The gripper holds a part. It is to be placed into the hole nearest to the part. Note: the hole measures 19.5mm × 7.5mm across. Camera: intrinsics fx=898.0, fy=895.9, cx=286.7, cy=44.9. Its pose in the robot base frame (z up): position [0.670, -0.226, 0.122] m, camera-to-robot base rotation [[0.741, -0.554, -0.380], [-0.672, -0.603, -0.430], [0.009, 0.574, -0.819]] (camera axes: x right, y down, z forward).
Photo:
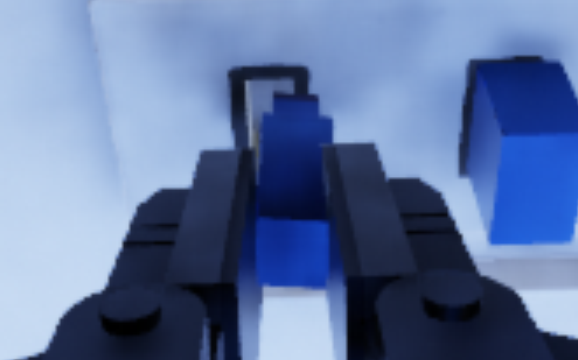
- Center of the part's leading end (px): (291, 149)
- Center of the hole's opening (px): (271, 128)
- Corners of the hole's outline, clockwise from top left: (243, 79), (294, 78), (297, 174), (251, 175)
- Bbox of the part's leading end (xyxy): [265, 91, 318, 204]
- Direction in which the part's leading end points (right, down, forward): [0.00, -0.38, 0.93]
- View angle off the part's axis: 29°
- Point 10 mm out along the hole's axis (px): (271, 173)
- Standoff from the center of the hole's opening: 7.1 mm
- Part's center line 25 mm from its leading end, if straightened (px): (293, 283)
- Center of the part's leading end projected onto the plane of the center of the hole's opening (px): (290, 118)
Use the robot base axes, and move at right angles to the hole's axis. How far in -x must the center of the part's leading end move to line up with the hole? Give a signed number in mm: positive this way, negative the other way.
3.5
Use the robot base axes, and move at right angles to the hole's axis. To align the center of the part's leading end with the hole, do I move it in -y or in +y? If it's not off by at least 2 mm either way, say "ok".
ok
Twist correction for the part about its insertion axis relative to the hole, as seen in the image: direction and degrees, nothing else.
counterclockwise 6°
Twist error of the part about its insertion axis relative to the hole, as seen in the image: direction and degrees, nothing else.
clockwise 6°
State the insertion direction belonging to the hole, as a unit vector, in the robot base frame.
[0.00, 0.00, -1.00]
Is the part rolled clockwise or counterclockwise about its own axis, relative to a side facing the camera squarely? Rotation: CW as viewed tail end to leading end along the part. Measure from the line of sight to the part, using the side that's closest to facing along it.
Clockwise
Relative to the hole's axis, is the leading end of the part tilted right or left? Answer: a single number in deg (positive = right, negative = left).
0
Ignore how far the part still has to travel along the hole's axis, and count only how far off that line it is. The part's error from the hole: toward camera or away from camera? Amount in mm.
Toward camera, 2.0 mm.
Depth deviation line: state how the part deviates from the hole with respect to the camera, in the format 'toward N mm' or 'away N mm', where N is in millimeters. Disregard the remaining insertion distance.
toward 2.0 mm
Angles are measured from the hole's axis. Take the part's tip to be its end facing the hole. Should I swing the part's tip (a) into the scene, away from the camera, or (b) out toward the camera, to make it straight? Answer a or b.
b
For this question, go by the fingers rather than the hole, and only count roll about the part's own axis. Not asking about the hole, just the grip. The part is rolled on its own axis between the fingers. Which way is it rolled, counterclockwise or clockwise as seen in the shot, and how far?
Clockwise, 6°
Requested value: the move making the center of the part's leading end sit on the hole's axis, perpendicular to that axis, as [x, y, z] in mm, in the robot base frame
[-3.5, 0.5, 0.0]
